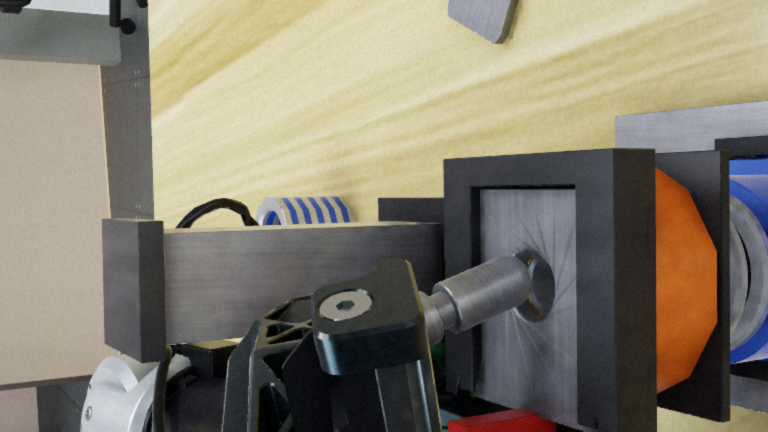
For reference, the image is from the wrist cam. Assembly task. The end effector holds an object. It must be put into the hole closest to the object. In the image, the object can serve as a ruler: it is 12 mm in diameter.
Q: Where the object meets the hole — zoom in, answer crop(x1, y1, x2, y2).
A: crop(390, 190, 600, 400)
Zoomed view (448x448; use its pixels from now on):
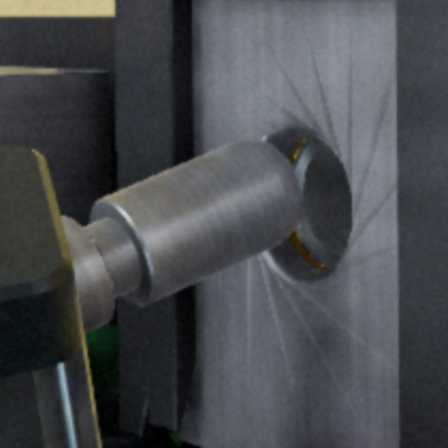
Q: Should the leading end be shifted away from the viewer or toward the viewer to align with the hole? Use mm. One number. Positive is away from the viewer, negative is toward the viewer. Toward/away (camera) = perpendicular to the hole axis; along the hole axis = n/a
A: -1
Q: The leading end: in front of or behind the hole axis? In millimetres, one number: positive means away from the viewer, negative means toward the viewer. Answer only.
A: +1
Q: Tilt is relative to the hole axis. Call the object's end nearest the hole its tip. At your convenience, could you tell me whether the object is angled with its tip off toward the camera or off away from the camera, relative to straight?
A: Toward
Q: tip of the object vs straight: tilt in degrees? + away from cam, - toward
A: -9°
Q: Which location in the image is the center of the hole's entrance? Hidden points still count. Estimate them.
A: (298, 204)
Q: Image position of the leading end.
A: (276, 183)
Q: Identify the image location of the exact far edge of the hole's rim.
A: (250, 207)
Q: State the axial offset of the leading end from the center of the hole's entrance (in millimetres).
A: 2
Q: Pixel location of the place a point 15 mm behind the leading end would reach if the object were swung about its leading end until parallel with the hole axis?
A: (164, 192)
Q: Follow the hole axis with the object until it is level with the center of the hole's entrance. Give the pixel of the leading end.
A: (293, 182)
